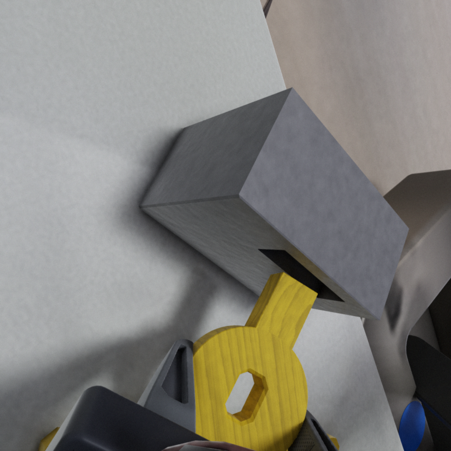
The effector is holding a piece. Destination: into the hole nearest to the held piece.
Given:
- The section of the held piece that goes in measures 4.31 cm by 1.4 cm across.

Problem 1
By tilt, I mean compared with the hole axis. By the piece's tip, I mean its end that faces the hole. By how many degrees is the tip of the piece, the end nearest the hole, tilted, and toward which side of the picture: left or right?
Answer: 3.5° to the right
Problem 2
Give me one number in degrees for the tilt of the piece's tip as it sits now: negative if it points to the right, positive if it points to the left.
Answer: -3.5°
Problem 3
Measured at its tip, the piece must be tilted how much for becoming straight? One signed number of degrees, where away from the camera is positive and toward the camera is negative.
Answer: +1.9°
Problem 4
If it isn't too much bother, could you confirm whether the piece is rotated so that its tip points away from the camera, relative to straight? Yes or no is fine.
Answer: No
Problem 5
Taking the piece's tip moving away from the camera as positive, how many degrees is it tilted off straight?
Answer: -1.9°
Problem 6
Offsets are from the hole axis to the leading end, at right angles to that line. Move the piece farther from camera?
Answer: No
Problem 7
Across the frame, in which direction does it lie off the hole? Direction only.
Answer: left
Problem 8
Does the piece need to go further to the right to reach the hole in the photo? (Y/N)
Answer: Y
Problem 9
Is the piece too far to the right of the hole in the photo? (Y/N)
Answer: N
